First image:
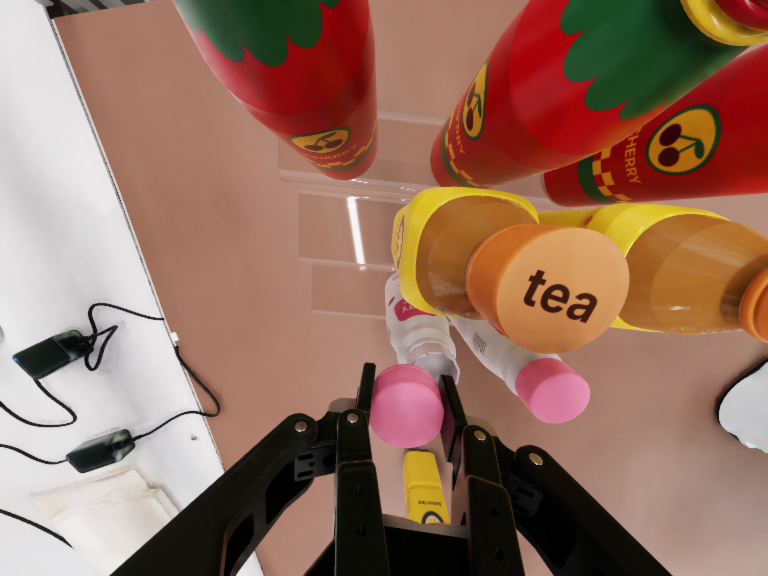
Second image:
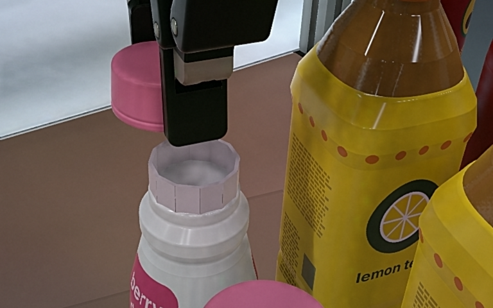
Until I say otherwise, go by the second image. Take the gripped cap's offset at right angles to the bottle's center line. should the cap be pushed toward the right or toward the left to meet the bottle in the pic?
toward the right
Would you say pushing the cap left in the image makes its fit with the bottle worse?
Yes
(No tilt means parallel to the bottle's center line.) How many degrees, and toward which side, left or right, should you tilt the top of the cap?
2 degrees, left
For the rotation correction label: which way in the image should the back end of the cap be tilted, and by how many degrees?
Left, 2°
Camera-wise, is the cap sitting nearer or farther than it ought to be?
farther
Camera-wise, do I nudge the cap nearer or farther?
nearer
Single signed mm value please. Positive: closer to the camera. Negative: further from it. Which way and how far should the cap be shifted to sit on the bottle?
16.5
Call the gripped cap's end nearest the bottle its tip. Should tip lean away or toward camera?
away
